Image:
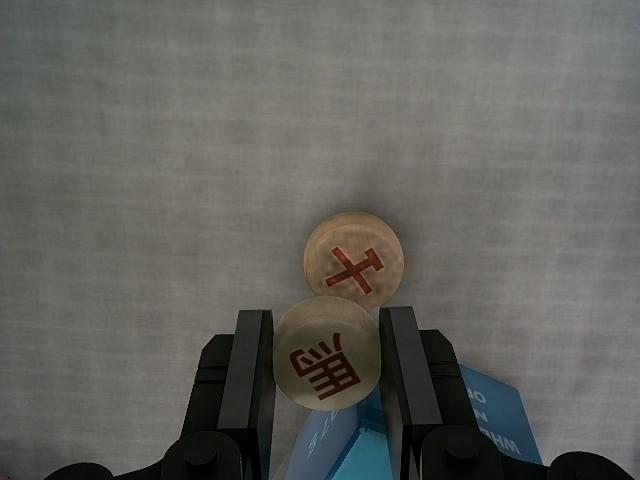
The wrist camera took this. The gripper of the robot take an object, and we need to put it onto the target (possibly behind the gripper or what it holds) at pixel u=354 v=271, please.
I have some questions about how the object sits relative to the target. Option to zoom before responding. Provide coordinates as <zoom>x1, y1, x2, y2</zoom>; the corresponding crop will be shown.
<zoom>240, 190, 480, 430</zoom>
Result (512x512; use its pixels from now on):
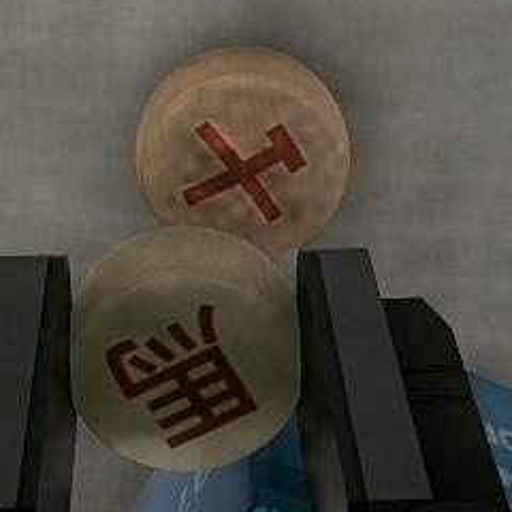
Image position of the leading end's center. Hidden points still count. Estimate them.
(184, 321)
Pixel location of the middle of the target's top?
(244, 173)
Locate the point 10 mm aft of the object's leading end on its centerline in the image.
(185, 374)
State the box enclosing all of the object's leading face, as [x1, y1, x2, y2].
[71, 222, 296, 415]
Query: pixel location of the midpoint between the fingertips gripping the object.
(186, 366)
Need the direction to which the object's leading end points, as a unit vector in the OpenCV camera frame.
[-0.01, -0.39, 0.92]
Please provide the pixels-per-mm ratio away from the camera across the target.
7.8
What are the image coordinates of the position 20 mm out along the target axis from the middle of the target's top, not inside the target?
(255, 257)
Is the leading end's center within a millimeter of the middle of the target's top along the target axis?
No
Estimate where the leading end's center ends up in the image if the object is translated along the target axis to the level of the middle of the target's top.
(182, 251)
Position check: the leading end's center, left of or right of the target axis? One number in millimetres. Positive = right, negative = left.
-8
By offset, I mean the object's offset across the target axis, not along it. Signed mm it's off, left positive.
8 mm
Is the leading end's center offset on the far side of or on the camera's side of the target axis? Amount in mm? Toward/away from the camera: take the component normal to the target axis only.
10 mm to the far side
